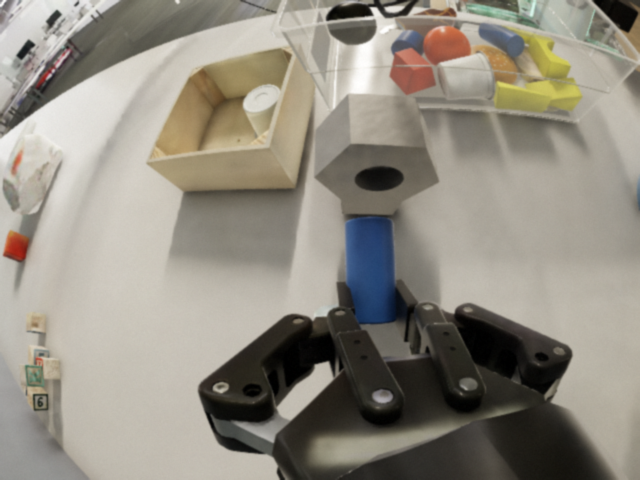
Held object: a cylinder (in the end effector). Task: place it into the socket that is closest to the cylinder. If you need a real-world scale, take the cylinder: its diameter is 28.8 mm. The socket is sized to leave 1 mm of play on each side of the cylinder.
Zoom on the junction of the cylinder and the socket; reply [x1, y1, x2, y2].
[220, 100, 490, 370]
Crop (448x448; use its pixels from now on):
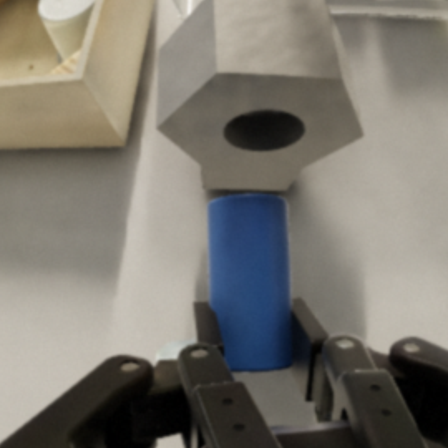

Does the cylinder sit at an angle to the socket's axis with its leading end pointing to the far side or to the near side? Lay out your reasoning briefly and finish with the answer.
If it were straight, the cylinder would be seen about 69° from end-on
It's seen about 77° from end-on
Its rear end leans 77 - 69 = 8° to the far side, so its leading end points to the near side
Final answer: Near side

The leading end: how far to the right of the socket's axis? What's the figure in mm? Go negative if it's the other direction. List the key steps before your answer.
Leading end at [247, 202], socket at [264, 132]
Gap along the axis ≈ 27.2 mm
Pushed straight in, it lands at [243, 135]
Its miss has a component of 20.7 px left
Scale that way ≈ 2.66 px/mm
Offset = 20.7 / 2.66 = 7.8 mm
Final answer: -7.8

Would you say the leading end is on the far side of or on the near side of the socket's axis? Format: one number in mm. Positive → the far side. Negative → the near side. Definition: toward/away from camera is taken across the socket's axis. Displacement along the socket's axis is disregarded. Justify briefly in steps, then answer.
Leading end at [247, 202], socket at [264, 132]
Gap along the axis ≈ 27.2 mm
Pushed straight in, it lands at [243, 135]
Its miss has a component of 2.1 px to the far side
Scale that way ≈ 1.32 px/mm
Offset = 2.1 / 1.32 = 1.6 mm
Final answer: 1.6
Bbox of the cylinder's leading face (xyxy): [206, 192, 287, 210]
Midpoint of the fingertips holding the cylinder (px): [246, 326]
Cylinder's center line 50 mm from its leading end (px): [251, 345]
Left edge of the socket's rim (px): [223, 134]
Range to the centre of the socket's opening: 17.9 cm
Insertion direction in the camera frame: [0.02, -0.95, 0.31]
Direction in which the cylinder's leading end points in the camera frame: [-0.01, -0.99, 0.16]
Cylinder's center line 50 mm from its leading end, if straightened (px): [250, 345]
